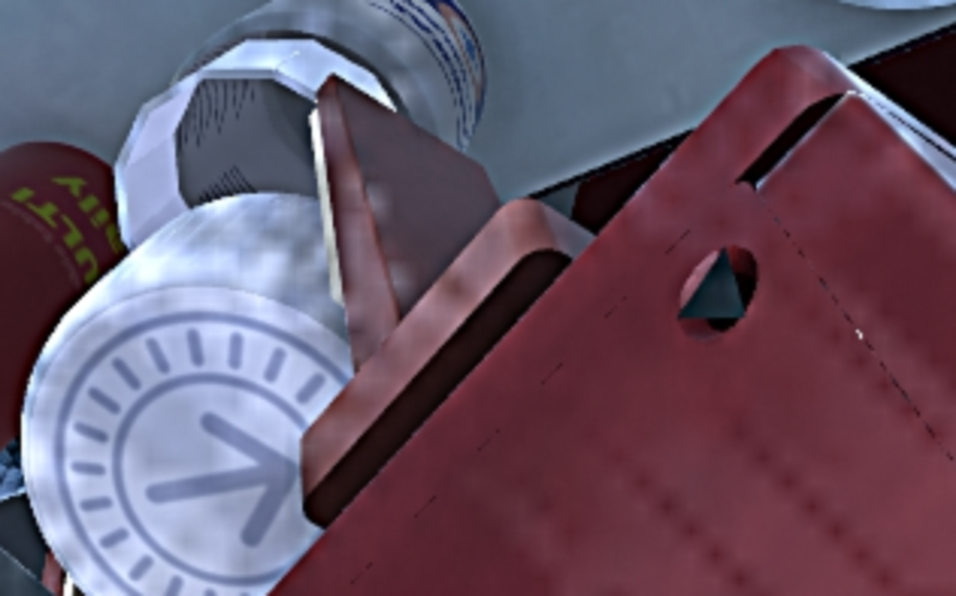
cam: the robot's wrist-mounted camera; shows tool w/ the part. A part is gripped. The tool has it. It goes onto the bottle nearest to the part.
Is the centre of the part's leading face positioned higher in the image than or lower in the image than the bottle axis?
lower
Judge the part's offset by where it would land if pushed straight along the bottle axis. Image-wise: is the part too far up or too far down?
Too far down
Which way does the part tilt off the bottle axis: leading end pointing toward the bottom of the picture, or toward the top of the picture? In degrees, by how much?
down, 1.3°
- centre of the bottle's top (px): [248, 206]
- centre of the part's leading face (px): [286, 382]
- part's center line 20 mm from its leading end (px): [233, 464]
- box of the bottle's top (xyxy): [116, 67, 387, 337]
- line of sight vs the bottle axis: 25.6°
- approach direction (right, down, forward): [0.24, -0.27, 0.93]
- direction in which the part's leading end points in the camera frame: [0.24, -0.25, 0.94]
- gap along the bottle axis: 30.7 mm
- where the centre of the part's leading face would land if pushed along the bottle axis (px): [346, 285]
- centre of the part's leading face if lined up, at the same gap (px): [169, 287]
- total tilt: 1.3°
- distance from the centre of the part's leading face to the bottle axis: 17.7 mm
